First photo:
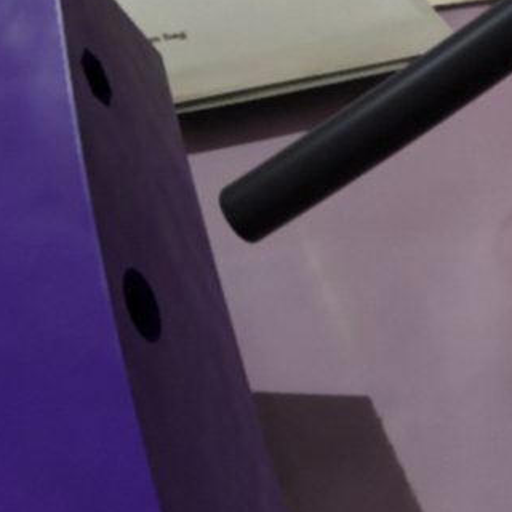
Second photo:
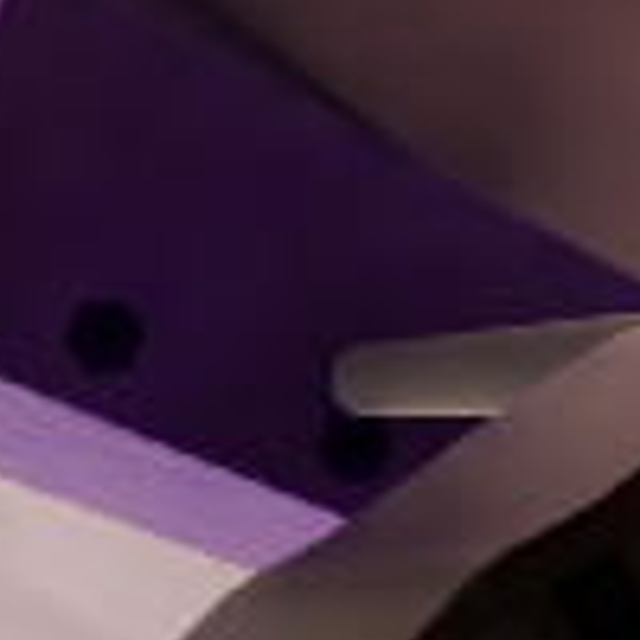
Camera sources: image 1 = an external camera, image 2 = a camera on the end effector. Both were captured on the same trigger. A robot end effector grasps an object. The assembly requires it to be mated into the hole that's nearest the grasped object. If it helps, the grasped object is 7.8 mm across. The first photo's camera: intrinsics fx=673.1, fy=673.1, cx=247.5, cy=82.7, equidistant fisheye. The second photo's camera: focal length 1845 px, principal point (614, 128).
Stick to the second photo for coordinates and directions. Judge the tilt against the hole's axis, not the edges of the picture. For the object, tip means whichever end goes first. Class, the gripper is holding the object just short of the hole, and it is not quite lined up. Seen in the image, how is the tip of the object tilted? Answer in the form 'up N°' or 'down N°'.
up 3°
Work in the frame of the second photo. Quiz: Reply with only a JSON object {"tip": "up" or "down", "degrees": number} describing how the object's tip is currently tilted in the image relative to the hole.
{"tip": "up", "degrees": 3}
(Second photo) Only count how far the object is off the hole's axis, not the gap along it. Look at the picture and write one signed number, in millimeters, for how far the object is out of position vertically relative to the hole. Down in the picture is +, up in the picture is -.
-7.0 mm
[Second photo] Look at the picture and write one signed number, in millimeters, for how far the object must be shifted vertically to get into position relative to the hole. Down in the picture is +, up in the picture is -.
+7.0 mm
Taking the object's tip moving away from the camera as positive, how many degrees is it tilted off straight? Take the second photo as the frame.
12°
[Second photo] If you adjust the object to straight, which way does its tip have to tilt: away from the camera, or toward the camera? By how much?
Toward the camera, 12 degrees
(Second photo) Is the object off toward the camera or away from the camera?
toward the camera
